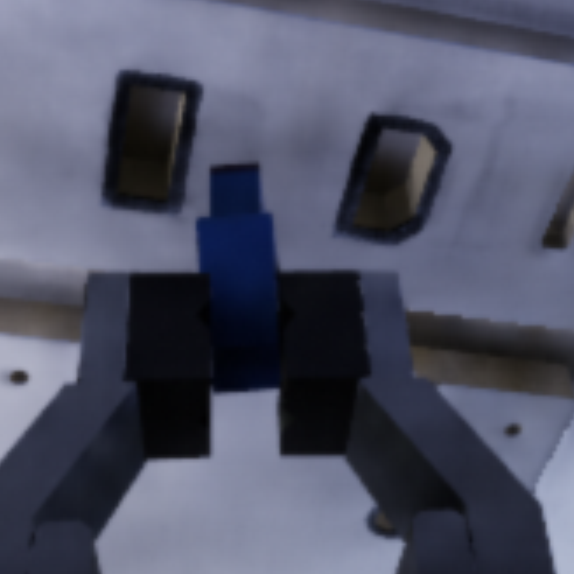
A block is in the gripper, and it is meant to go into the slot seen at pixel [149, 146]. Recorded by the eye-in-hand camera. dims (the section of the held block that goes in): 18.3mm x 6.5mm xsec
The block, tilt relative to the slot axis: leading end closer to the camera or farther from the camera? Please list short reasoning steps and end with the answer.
If it were straight, the block would be seen about 37° from end-on
It's seen about 47° from end-on
Its rear end leans 47 - 37 = 10° farther from the camera, so its leading end points closer to the camera
Answer: closer
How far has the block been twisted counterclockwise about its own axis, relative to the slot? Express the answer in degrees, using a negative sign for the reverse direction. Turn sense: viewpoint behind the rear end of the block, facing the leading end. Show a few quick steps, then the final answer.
Across its leading end, its midline runs from (218,213) to (265,210)
Matched to the slot, that would run from (218,209) to (265,214)
So it's rolled about 16° counterclockwise
Answer: 16
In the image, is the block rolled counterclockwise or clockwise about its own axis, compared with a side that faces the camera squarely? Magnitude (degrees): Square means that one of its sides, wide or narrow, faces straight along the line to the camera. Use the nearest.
5° counterclockwise
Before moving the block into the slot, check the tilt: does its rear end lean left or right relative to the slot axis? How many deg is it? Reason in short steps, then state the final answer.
Leading end at (241,211)
20 mm back along its center line: (244,327)
If it were straight, that would be at (244,310)
The difference has a component of 1.7 px right
At about 8.02 px/mm, that's 1.7 / 8.02 = 0.2 mm
Its rear end leans asin(0.2 / 20) = 1° that way, so its leading end points left
Answer: 1° right
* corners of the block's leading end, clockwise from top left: (209,166), (259,162), (271,253), (226,256)
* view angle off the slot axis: 34°
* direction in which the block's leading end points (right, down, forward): [-0.06, -0.77, 0.63]
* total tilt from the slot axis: 9°
